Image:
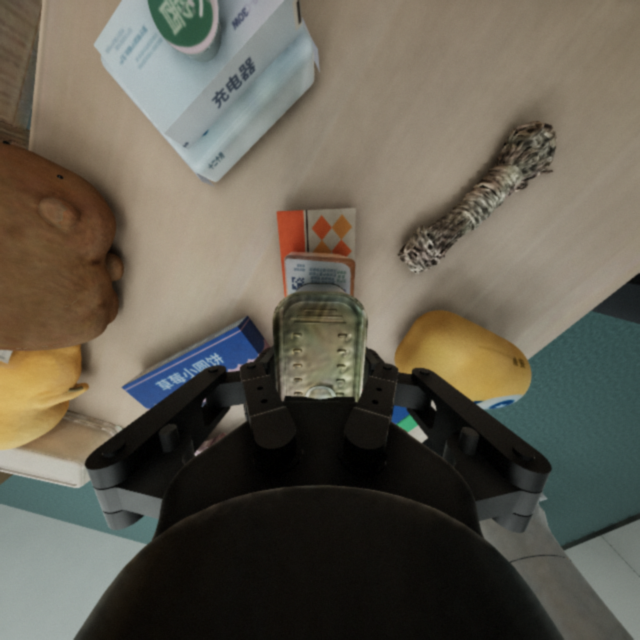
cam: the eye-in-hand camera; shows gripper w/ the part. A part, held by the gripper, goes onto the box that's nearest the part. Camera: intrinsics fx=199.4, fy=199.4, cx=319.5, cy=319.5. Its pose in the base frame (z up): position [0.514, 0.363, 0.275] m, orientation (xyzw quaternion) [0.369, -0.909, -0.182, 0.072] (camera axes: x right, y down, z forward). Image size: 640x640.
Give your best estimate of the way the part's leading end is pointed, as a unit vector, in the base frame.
[-0.08, 0.09, -0.99]
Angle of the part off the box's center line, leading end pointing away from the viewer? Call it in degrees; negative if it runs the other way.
+7
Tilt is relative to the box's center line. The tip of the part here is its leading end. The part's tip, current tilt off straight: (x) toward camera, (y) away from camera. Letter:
y
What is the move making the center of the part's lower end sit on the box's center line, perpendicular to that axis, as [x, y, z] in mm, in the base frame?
[0.0, 0.9, 0.0]
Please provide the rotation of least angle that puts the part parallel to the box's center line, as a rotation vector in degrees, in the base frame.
[-5, -5, 0]
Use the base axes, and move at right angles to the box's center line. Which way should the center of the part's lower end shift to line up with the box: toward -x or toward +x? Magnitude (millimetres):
0 mm
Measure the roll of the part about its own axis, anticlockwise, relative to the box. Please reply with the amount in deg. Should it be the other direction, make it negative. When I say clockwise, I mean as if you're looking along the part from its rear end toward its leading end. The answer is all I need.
-3
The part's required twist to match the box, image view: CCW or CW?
CCW
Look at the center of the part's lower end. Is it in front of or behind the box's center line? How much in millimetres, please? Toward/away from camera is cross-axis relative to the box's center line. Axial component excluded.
in front, 1 mm
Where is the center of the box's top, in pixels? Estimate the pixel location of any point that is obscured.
(319, 310)
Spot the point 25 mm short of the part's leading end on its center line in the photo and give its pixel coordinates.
(319, 339)
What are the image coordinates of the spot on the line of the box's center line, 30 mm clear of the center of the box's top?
(319, 319)
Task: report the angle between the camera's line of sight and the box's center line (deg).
20 degrees
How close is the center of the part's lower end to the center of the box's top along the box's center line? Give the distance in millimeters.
Unclear at this size: roughly 46 to 73 mm. A closer look would help.
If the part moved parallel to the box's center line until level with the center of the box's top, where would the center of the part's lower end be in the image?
(320, 309)
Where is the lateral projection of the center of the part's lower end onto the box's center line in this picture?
(319, 331)
